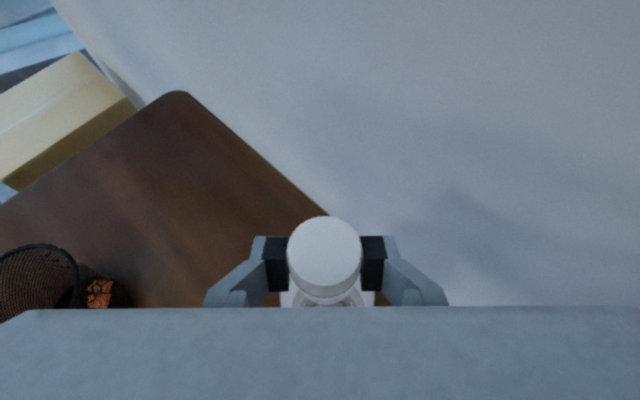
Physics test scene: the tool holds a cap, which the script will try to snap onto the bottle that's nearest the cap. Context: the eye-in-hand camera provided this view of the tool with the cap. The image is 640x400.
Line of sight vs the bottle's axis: 15 degrees
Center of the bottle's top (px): (325, 271)
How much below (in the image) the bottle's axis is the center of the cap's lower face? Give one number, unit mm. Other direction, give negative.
+4.4
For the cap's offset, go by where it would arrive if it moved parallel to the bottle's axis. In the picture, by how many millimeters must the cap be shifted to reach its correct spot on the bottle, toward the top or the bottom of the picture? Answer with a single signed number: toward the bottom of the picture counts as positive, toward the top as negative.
-4.4 mm
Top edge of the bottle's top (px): (325, 241)
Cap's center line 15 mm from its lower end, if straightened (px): (323, 252)
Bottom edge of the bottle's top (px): (325, 303)
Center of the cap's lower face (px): (324, 263)
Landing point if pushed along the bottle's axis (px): (325, 279)
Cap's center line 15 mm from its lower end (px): (324, 251)
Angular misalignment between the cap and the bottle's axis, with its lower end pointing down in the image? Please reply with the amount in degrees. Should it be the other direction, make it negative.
+1
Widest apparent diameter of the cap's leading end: 71 px
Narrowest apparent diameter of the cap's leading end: 68 px
